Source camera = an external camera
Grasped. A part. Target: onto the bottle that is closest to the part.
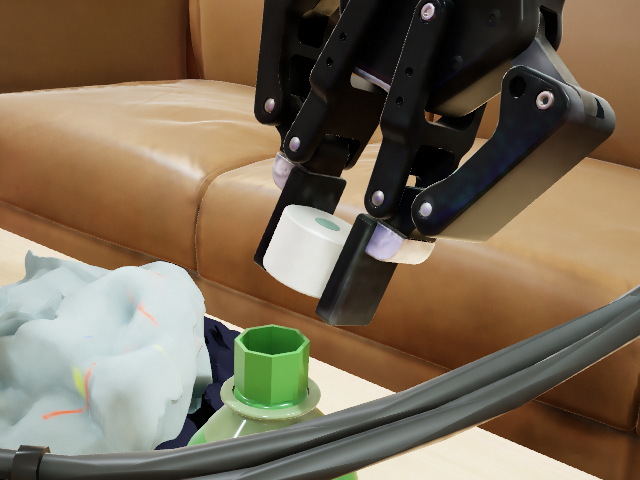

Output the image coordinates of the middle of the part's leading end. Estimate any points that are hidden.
x=303, y=278
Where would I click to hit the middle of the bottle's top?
x=272, y=340
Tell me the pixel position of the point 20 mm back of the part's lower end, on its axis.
x=326, y=225
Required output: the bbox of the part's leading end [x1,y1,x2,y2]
[262, 257, 344, 301]
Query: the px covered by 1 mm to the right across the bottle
3.0
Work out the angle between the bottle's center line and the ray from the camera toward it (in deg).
64 degrees
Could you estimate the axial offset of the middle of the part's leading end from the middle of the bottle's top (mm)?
18 mm
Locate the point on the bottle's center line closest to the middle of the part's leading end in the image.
x=273, y=290
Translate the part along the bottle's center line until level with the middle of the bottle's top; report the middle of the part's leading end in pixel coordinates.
x=301, y=327
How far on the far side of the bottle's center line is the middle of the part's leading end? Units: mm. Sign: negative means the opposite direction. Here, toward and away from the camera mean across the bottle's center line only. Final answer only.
11
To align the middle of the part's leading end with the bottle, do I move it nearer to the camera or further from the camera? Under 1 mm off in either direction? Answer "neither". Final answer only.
Nearer
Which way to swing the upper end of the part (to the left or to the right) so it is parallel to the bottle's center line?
Left
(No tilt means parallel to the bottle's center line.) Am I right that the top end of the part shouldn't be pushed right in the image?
Yes
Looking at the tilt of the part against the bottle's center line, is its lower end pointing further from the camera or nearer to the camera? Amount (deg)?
Nearer, 2 degrees
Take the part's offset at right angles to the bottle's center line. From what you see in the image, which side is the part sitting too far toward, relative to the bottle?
The right
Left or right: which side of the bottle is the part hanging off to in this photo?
right
